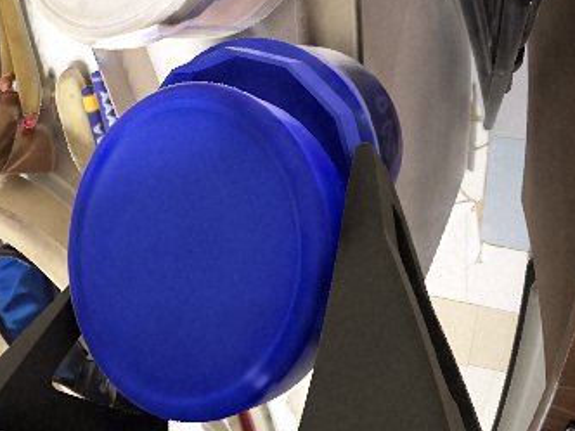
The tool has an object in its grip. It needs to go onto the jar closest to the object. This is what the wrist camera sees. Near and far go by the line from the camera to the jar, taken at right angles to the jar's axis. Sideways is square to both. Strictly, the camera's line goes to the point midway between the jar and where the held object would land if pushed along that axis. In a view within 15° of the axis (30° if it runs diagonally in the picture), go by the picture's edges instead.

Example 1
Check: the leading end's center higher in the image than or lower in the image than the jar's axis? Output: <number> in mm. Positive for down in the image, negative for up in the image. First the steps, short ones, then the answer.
Leading end at (205, 253), jar at (232, 177)
Gap along the axis ≈ 21.6 mm
Pushed straight on, it lands at (248, 226)
Its miss has a component of 50.2 px down in the image
Scale that way ≈ 3.68 px/mm
Offset = 50.2 / 3.68 = 13.6 mm
Final answer: 13.6
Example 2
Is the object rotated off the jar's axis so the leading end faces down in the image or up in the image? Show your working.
Leading end at (205, 253)
10 mm back along its center line: (177, 252)
If it were straight, that would be at (181, 268)
The difference has a component of 15.6 px up in the image
At about 4.47 px/mm, that's 15.6 / 4.47 = 3.5 mm
Its rear end leans asin(3.5 / 10) = 20° that way, so its leading end points down in the image
Final answer: down
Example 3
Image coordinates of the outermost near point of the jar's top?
(338, 115)
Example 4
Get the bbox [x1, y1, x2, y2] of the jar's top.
[135, 48, 357, 293]
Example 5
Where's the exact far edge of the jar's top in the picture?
(152, 224)
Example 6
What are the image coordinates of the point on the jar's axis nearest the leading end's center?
(187, 197)
